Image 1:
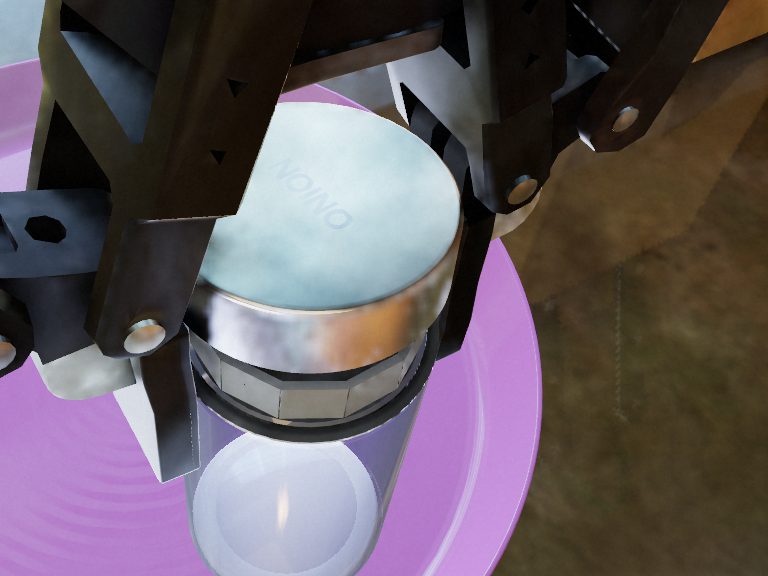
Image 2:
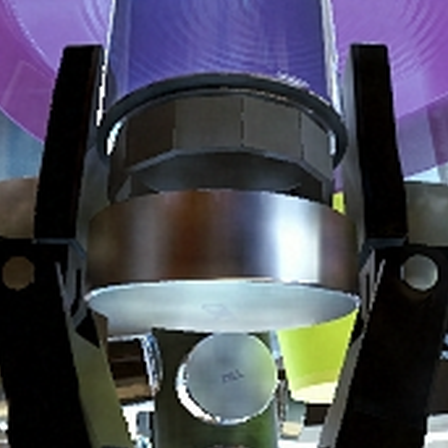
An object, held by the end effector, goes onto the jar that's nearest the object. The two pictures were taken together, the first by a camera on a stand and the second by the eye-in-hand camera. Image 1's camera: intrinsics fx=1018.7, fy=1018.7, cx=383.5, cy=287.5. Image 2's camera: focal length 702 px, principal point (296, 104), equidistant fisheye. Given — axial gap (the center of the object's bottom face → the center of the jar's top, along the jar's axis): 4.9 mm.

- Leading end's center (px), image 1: (308, 257)
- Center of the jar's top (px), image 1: (310, 284)
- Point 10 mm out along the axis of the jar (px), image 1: (315, 244)
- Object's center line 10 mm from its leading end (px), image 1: (310, 209)
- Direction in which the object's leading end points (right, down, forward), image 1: [-0.09, 0.66, 0.74]
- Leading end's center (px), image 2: (222, 236)
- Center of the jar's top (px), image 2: (222, 204)
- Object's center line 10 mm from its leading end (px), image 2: (222, 296)
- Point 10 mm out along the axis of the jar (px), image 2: (223, 261)
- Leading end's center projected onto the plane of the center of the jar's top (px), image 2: (222, 208)
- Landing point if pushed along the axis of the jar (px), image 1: (306, 276)
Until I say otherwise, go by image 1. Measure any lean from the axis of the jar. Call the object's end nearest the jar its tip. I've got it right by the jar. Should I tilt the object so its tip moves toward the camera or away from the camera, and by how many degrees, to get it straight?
Tip away from the camera, 7°
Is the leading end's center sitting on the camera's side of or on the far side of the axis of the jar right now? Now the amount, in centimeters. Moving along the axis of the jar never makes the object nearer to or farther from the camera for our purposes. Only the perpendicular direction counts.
Far side, 0.13 cm
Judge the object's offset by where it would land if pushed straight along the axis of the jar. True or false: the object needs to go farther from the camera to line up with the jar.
False
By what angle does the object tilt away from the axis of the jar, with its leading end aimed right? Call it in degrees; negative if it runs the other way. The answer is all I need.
2
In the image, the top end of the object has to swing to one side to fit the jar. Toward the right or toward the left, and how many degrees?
Toward the right, 2°
